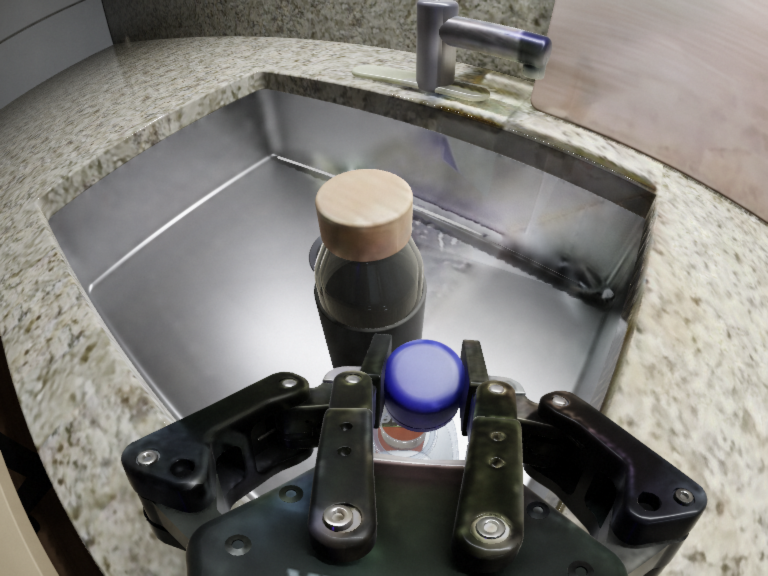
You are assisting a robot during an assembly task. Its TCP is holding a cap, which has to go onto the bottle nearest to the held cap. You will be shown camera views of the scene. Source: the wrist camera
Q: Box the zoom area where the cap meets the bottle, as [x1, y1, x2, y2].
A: [350, 320, 490, 460]
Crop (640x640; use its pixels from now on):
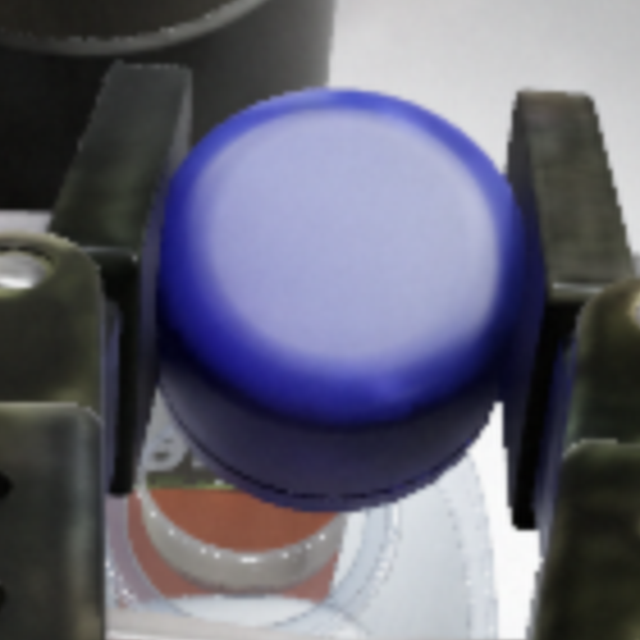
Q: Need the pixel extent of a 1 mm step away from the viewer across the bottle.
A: 9.6
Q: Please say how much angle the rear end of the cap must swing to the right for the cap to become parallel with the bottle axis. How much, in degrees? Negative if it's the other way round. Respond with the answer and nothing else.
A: 1
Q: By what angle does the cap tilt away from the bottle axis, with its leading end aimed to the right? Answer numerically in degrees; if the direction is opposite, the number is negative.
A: 1
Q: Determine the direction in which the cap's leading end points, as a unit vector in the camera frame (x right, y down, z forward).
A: [0.05, 0.63, 0.77]
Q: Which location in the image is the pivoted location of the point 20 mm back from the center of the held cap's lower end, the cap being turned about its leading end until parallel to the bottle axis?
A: x=346, y=244
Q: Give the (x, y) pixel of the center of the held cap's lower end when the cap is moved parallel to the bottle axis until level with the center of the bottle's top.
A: x=318, y=420
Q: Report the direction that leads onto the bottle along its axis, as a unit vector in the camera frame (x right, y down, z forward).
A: [0.02, 0.65, 0.76]
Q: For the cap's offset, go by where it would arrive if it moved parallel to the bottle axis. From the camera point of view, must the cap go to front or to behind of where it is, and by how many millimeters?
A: To front, 3.5 mm
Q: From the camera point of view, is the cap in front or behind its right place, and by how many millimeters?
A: Behind, 3.5 mm
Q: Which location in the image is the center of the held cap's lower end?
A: x=329, y=348
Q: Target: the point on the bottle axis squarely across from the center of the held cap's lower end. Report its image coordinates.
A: x=255, y=376
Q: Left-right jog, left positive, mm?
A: 6.2 mm
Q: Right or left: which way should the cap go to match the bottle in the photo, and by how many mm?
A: Left, 6.2 mm
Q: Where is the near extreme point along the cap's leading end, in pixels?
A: x=311, y=514
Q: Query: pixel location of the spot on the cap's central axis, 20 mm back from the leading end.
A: x=340, y=248
